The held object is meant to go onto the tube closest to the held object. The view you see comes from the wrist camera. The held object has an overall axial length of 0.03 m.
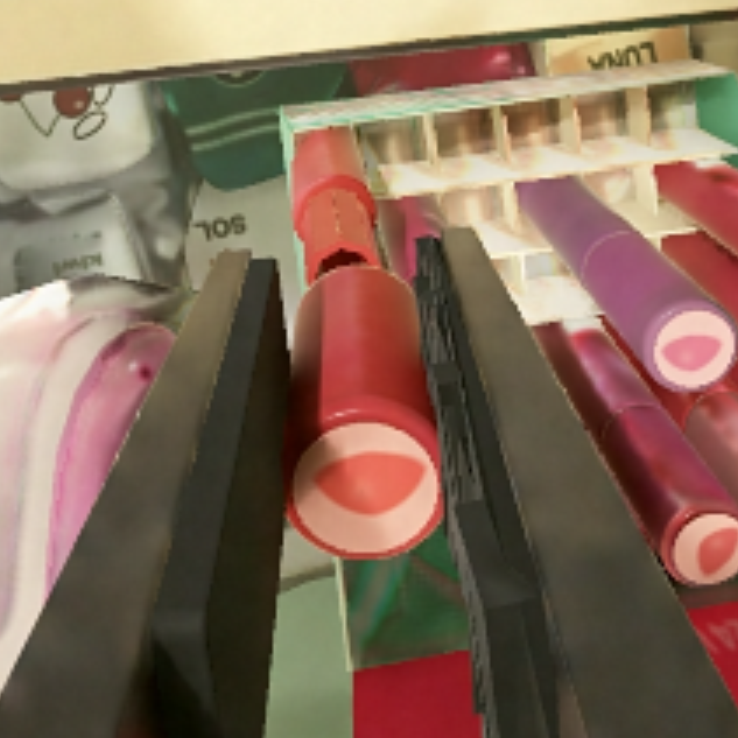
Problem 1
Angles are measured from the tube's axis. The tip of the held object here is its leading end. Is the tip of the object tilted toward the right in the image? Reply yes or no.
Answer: yes
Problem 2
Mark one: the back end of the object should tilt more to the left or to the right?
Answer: right
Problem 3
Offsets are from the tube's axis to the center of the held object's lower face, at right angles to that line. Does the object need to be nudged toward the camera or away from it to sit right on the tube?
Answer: Away from it
